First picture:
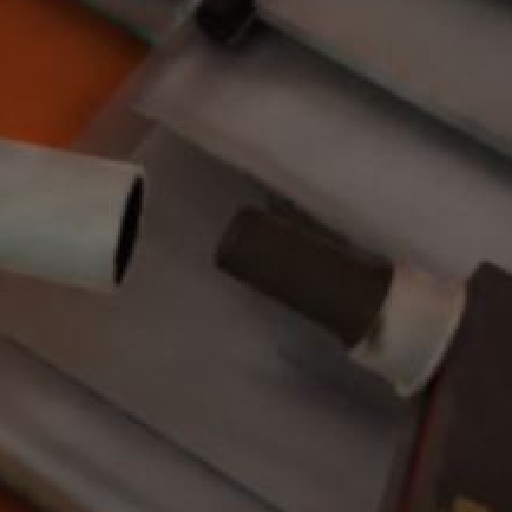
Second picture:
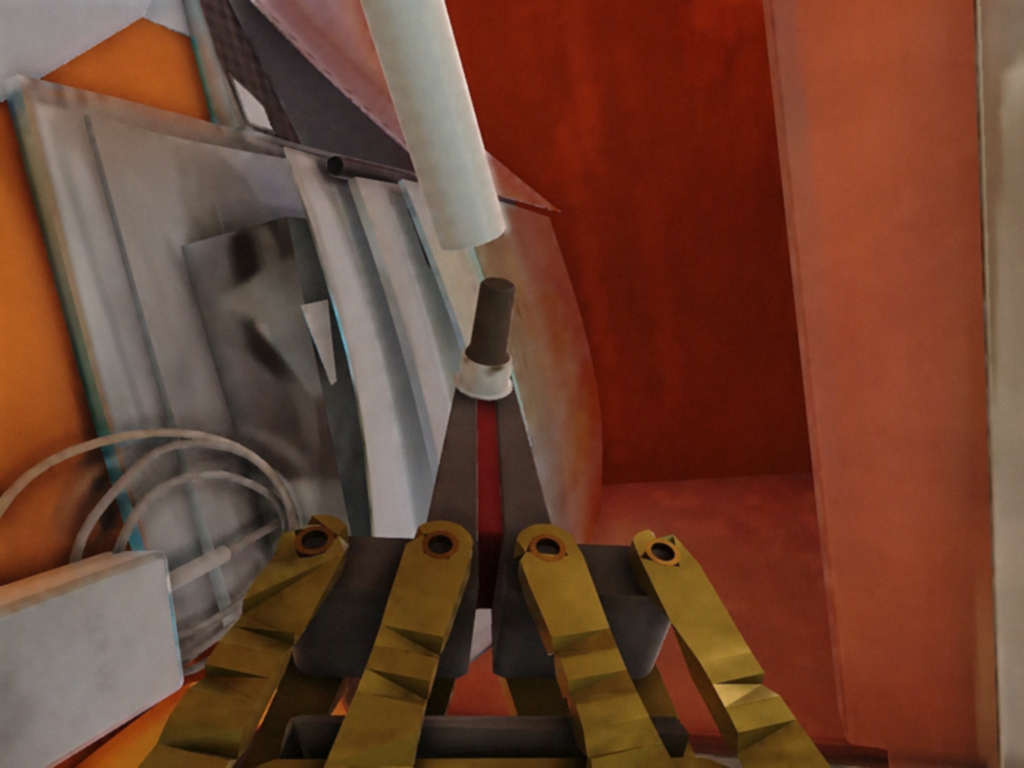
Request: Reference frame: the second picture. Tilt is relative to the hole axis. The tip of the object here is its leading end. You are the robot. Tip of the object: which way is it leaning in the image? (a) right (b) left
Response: a
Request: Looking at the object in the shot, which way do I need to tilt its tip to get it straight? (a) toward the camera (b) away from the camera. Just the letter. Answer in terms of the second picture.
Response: b
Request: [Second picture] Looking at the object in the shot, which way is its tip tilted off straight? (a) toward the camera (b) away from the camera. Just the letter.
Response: a
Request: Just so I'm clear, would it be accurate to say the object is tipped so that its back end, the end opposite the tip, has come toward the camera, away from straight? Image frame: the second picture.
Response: No
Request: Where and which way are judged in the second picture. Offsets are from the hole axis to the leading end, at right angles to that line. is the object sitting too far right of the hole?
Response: yes
